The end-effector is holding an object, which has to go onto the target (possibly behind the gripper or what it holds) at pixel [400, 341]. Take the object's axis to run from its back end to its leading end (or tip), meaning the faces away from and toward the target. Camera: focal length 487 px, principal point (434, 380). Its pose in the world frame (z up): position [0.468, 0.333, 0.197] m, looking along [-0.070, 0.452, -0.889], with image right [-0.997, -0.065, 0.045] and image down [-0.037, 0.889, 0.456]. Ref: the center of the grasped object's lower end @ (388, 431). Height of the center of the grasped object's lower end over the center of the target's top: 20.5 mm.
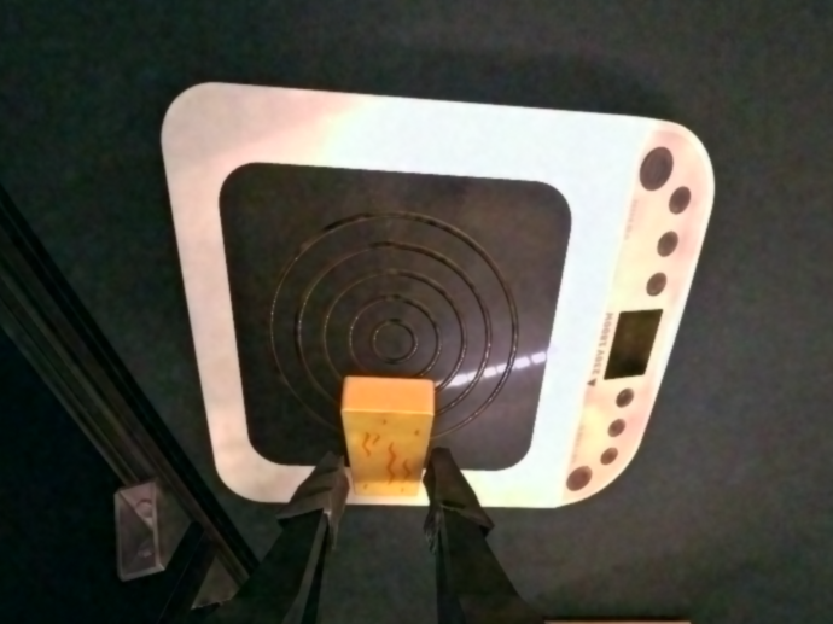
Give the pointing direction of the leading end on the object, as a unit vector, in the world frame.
[0.00, -0.54, -0.84]
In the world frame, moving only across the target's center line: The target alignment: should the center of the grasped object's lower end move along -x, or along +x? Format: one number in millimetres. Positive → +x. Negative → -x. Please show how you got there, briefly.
Move right ≈ 2.3 mm, along [-1.00, 0.03, 0.00]
Move farther from the camera ≈ -25.1 mm, along [0.03, 1.00, 0.00]
x: 2.3 × -1.0 + -25.1 × 0.03 = -3.1 mm
Answer: -3.1
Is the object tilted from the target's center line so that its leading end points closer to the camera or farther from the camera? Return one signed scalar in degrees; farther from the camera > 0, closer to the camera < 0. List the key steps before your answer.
If it were straight, the object would be seen about 33° from end-on
It's seen about 66° from end-on
Its back end leans 66 - 33 = 33° farther from the camera, so its leading end points closer to the camera
Answer: -33
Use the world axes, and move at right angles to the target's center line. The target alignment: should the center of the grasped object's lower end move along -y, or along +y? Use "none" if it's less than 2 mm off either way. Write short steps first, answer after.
Move right ≈ 2.3 mm, along [-1.00, 0.03, 0.00]
Move farther from the camera ≈ -25.1 mm, along [0.03, 1.00, 0.00]
y: 2.3 × 0.03 + -25.1 × 1.0 = -25.0 mm
Answer: -y
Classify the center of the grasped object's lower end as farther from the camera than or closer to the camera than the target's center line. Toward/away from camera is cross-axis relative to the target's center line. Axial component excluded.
Farther
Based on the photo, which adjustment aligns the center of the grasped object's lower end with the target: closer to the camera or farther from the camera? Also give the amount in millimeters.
Closer, 25.1 mm
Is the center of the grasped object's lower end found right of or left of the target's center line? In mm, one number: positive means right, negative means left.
-2.3
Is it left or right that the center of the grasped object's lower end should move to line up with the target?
Right
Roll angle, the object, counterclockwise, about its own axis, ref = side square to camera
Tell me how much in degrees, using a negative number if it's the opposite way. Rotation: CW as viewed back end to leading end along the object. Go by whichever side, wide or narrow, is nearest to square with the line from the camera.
1
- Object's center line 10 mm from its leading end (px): (387, 458)
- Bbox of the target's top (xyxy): [144, 75, 654, 509]
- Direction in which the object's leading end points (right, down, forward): [0.00, -0.86, 0.51]
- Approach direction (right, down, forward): [-0.05, -0.46, 0.89]
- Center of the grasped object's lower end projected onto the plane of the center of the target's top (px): (390, 401)
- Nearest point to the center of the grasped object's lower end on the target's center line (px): (399, 365)
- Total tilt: 32 deg
